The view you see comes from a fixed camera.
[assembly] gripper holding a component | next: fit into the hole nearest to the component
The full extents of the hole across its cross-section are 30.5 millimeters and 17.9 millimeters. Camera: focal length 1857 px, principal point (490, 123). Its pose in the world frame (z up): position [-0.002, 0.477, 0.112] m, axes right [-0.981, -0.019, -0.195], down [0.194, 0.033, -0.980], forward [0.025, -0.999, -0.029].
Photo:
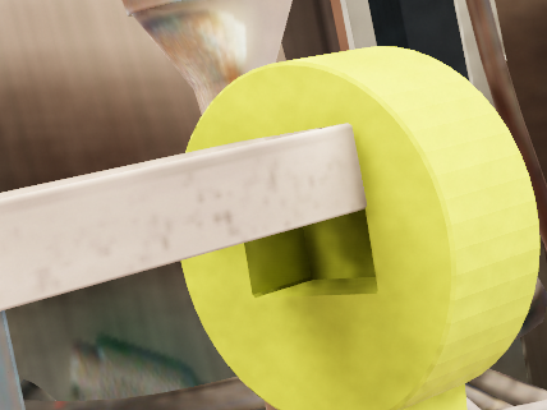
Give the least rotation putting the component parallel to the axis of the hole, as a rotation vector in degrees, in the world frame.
[0, 0, -1]
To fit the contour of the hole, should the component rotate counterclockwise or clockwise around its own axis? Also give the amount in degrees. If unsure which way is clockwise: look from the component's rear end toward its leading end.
3 degrees clockwise
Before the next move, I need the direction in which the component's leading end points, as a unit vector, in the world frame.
[-0.57, -0.82, 0.00]
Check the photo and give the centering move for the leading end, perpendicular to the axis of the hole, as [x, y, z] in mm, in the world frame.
[2.1, -1.5, -12.9]
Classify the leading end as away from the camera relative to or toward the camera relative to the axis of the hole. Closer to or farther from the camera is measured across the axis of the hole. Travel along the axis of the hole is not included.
Toward
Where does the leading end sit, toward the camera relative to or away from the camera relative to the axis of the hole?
Toward
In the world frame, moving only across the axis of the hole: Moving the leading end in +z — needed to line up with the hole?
No
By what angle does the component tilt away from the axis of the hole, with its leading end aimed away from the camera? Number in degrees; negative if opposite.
1
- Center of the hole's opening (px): (306, 246)
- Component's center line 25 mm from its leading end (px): (202, 198)
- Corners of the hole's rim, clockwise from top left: (237, 202), (362, 192), (378, 293), (252, 298)
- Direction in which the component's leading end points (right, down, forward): [0.58, -0.14, 0.81]
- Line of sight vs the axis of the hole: 44 degrees
